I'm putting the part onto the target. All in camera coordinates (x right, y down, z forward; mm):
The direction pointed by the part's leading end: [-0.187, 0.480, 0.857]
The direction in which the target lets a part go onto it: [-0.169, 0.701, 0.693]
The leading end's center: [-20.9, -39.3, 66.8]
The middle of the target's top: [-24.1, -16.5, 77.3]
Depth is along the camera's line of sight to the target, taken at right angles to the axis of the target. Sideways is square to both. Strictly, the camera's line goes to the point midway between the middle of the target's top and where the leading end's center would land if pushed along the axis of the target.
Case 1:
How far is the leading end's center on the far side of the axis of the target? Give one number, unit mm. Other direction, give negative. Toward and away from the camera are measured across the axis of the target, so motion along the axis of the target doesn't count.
8.5
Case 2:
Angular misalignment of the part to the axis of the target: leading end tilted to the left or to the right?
Right
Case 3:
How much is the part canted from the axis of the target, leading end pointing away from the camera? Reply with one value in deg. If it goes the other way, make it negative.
16
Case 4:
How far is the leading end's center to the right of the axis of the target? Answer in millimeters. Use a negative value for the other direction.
1.2
